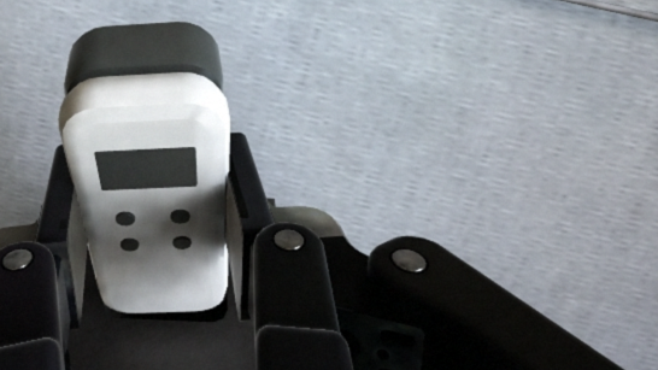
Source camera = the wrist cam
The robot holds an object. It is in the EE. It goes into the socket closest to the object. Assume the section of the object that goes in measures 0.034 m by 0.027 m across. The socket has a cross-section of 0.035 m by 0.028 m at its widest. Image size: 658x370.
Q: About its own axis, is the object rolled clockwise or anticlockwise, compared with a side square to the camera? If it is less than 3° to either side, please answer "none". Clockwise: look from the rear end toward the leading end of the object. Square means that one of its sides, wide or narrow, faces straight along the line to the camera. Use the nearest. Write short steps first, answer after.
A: Across its leading end, its midline runs from [119, 272] to [209, 269]
Square to the camera, that would run from [119, 275] to [208, 265]
So it's rolled about 5° clockwise
Answer: Clockwise
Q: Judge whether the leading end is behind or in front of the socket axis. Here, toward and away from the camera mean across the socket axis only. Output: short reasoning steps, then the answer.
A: Leading end at [164, 270], socket at [167, 275]
Gap along the axis ≈ 6.3 mm
Pushed straight in, it lands at [165, 284]
Its miss has a component of 9.2 px toward the viewer
Scale that way ≈ 3.04 px/mm
Offset = 9.2 / 3.04 = 3.0 mm
Answer: In front
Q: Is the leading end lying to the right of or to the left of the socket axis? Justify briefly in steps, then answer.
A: Leading end at [164, 270], socket at [167, 275]
Gap along the axis ≈ 6.3 mm
Pushed straight in, it lands at [165, 284]
Its miss has a component of 2.5 px to the left
Scale that way ≈ 3.41 px/mm
Offset = 2.5 / 3.41 = 0.7 mm
Answer: Left
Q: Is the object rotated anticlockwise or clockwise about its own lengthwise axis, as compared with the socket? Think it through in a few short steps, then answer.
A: Across its leading end, its midline runs from [119, 272] to [209, 269]
Matched to the socket, that would run from [119, 268] to [209, 272]
So it's rolled about 4° anticlockwise
Answer: Anticlockwise
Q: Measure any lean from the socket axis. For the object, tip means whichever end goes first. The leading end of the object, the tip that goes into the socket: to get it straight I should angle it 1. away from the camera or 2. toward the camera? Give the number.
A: 2
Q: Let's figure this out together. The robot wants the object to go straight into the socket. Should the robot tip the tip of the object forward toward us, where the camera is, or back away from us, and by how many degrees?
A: Forward toward us, 6 degrees.
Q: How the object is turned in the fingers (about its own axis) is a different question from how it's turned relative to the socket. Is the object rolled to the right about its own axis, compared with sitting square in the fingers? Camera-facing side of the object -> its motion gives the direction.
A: No
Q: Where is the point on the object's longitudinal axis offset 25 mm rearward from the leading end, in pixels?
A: [158, 218]
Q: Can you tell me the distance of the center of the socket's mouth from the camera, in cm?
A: 18.6 cm
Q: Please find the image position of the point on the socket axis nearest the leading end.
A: [165, 261]
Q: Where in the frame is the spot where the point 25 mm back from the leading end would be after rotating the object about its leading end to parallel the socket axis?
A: [157, 210]
